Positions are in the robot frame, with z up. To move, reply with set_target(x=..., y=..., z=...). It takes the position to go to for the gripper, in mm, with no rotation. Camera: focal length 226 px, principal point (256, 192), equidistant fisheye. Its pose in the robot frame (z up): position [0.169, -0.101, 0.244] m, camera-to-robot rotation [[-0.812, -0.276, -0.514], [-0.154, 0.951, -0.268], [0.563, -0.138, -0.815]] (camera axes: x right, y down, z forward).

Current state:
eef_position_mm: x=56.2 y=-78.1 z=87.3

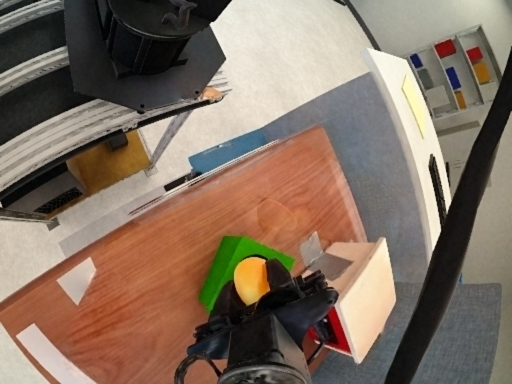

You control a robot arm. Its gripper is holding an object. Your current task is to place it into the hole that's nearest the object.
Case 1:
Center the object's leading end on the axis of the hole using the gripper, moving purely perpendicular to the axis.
set_target(x=54.7, y=-78.7, z=88.2)

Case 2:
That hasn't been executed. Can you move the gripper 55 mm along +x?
set_target(x=111.2, y=-78.1, z=87.3)
